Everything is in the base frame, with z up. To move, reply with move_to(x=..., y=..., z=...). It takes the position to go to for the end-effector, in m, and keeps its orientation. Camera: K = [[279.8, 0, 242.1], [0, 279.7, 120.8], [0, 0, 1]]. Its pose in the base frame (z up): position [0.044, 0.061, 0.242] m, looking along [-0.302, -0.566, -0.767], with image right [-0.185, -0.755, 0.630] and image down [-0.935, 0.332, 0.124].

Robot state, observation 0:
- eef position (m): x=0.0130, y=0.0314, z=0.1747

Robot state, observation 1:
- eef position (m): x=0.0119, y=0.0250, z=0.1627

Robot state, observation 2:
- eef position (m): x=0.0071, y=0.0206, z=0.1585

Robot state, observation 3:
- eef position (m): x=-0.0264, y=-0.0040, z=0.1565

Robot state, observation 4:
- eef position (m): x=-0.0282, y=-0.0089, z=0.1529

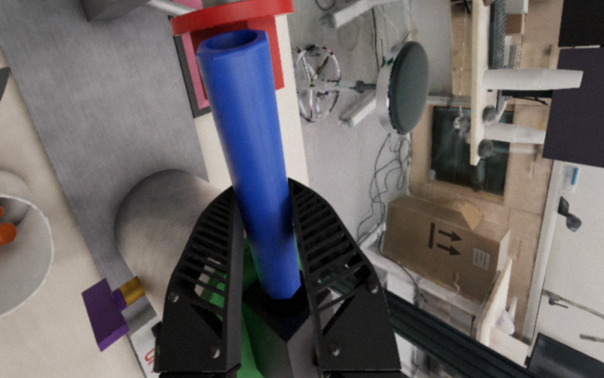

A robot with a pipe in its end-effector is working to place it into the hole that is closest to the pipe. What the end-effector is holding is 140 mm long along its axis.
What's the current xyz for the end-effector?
x=-0.0282, y=-0.0089, z=0.1529

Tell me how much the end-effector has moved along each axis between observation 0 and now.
x=-0.0412, y=-0.0403, z=-0.0218
